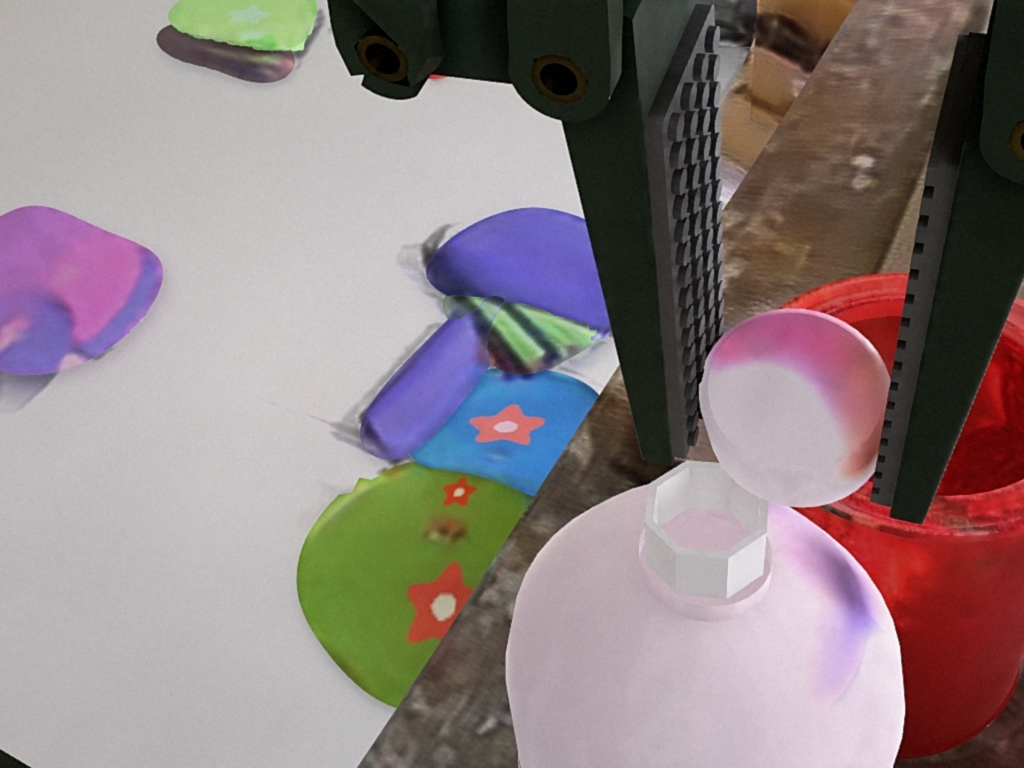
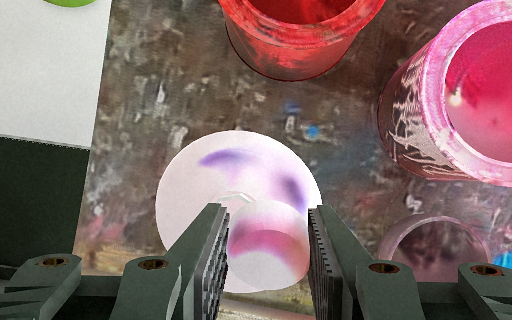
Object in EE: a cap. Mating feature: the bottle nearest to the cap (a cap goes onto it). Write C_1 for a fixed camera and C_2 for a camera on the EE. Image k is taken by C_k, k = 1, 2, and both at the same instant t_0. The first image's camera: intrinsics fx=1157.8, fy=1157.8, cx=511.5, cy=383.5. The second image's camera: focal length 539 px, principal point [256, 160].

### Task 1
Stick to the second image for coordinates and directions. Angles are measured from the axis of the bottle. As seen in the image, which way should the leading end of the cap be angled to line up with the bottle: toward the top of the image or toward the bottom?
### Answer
bottom
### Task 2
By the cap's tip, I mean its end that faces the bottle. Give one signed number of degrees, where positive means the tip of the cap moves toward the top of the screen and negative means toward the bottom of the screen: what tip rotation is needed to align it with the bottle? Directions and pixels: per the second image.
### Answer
-27
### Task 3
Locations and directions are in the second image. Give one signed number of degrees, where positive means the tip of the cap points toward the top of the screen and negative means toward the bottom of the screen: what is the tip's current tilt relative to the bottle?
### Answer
27
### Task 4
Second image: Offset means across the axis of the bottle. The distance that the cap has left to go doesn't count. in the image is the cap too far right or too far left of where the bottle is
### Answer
too far right
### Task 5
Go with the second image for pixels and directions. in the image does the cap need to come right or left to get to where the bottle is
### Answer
left
